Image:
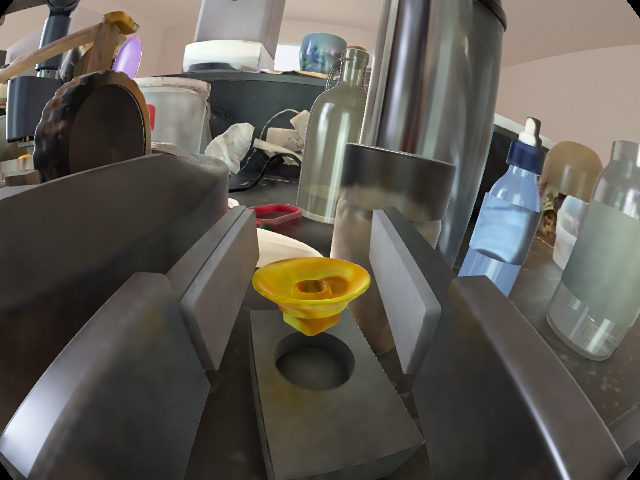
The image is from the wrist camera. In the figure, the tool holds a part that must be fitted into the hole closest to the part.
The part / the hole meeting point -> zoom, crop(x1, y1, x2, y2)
crop(190, 190, 410, 410)
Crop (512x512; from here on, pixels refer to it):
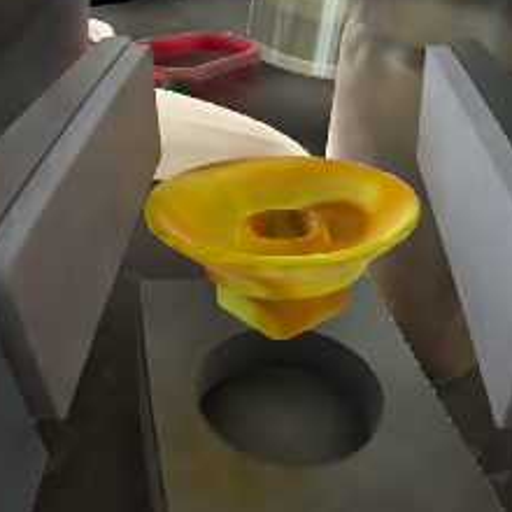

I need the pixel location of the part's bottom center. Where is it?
(283, 304)

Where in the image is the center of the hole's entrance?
(290, 390)

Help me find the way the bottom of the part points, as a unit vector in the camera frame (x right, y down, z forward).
[-0.01, 0.97, 0.25]

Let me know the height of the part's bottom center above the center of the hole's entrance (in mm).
14.2 mm

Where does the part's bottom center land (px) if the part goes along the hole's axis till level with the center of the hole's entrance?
(271, 371)

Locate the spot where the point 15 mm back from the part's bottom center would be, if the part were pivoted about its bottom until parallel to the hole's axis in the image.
(297, 219)

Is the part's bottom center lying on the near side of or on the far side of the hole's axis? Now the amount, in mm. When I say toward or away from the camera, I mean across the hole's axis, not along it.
far side, 3.4 mm

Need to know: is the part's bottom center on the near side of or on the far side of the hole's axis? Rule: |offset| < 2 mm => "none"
far side

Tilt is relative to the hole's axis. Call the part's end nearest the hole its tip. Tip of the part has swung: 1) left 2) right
2

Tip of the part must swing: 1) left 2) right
1

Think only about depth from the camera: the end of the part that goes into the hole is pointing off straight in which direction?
Toward the camera

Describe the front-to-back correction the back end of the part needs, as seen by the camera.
Leaning toward the camera

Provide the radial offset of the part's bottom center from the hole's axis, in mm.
4.8 mm
